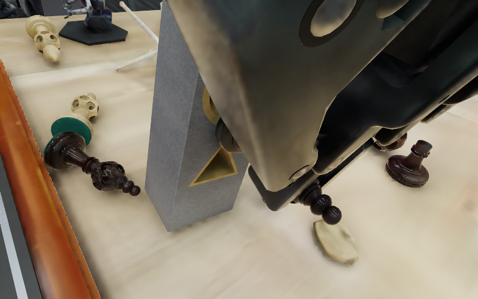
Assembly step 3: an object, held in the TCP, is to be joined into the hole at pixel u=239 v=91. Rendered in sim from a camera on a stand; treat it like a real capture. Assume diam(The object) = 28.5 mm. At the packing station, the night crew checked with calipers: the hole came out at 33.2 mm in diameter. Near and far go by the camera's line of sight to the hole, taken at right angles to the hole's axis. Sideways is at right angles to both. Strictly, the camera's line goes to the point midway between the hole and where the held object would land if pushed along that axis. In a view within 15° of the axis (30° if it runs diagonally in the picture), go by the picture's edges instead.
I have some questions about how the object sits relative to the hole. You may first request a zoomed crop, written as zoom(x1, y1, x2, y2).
zoom(140, 10, 400, 270)
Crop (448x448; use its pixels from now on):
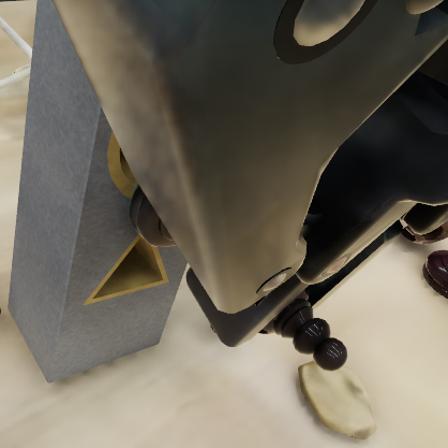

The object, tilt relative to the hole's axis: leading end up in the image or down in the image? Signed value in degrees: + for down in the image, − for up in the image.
-1

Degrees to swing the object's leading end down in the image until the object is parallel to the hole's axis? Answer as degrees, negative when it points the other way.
1

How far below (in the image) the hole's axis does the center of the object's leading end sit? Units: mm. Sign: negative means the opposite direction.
12

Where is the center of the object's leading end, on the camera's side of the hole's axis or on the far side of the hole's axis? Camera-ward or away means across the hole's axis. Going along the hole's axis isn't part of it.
Far side

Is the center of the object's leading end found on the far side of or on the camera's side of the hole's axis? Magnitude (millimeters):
Far side, 12 mm

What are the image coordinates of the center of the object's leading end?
(168, 194)

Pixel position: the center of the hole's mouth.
(171, 139)

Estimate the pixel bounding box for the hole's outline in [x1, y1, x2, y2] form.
[119, 81, 218, 191]

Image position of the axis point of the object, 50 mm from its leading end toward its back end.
(283, 311)

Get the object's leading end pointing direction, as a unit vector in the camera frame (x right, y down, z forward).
[-0.55, -0.61, 0.58]

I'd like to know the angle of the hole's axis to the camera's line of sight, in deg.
47°

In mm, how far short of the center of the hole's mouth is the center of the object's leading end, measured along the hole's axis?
2 mm

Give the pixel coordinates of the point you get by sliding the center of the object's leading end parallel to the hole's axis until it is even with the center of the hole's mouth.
(164, 191)
